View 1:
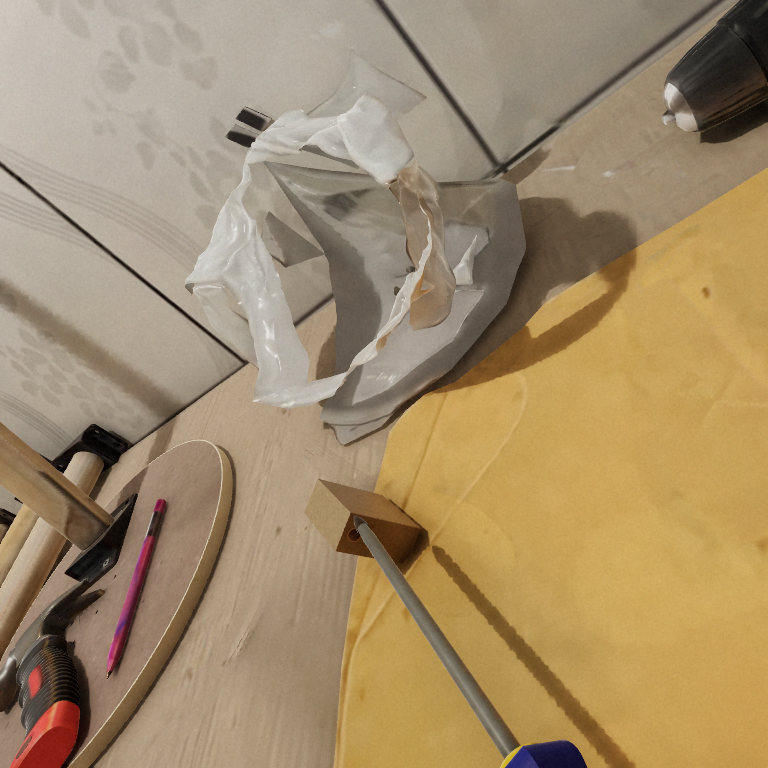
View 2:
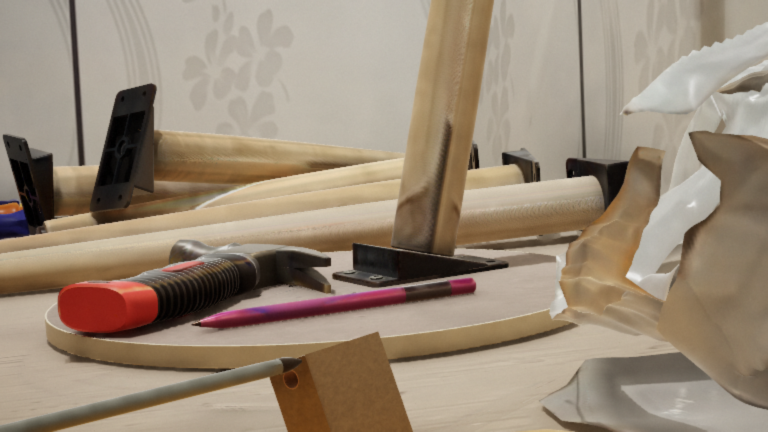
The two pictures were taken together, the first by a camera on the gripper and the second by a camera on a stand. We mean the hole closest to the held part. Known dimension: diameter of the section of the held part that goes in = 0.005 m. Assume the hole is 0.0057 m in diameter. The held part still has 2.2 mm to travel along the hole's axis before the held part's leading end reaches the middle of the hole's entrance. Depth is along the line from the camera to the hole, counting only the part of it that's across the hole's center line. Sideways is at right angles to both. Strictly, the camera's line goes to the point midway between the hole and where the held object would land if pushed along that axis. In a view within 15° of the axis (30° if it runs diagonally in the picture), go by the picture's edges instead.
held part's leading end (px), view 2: (300, 361)
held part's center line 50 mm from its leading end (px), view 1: (403, 588)
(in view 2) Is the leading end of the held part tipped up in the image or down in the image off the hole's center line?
down
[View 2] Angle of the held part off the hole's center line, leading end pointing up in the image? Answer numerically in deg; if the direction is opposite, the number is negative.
-2.9
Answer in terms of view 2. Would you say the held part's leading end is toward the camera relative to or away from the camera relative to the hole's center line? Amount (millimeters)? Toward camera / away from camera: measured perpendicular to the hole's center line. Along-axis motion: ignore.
toward, 8.1 mm
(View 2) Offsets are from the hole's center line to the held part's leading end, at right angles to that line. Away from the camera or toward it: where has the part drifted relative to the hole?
Toward it
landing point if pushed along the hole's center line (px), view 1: (353, 514)
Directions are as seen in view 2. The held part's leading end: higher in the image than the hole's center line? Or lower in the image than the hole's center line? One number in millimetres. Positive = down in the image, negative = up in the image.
-4.5
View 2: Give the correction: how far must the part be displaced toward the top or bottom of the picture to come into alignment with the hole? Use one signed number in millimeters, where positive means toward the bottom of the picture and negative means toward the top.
+4.5 mm
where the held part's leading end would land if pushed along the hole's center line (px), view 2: (305, 359)
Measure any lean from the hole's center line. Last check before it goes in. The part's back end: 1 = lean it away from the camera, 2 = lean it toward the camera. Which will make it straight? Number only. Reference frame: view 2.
2
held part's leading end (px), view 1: (355, 516)
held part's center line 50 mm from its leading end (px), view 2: (179, 390)
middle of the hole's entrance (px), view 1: (354, 534)
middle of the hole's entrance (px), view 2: (290, 379)
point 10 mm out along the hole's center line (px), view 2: (270, 386)
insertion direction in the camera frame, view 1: [-0.44, -0.21, 0.87]
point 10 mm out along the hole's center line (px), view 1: (364, 545)
